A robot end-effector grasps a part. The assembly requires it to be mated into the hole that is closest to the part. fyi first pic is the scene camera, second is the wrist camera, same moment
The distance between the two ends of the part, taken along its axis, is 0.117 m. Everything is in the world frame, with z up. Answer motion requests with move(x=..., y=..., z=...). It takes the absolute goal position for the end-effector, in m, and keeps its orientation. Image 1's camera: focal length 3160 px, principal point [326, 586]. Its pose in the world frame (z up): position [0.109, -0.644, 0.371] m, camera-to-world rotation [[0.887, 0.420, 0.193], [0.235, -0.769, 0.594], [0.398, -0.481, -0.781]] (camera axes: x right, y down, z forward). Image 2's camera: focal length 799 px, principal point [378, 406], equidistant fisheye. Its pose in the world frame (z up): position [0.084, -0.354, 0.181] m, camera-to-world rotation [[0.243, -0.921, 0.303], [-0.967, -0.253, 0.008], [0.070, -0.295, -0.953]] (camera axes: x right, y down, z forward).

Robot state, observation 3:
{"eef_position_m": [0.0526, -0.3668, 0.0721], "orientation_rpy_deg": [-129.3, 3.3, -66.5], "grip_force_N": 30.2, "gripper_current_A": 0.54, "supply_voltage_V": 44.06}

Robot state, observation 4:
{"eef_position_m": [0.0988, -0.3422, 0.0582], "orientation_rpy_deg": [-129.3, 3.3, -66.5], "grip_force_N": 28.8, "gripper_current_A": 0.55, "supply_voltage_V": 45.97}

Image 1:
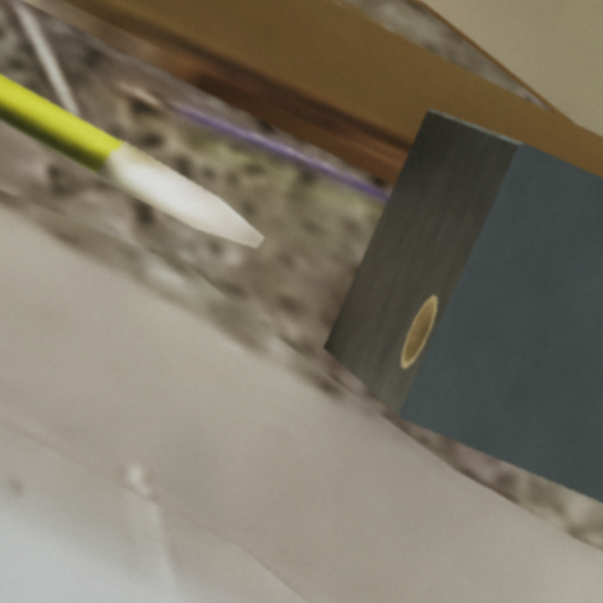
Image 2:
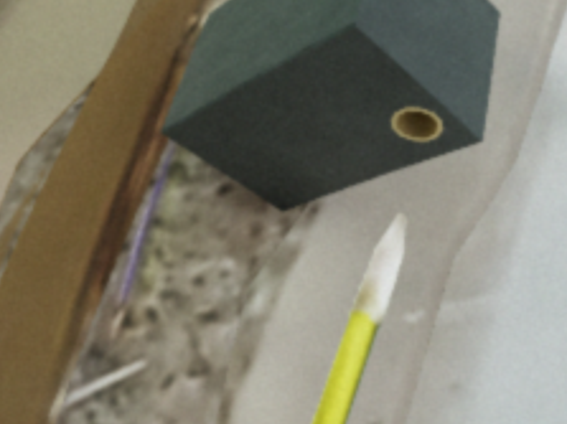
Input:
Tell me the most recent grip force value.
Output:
28.8 N

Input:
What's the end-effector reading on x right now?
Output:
0.0988 m
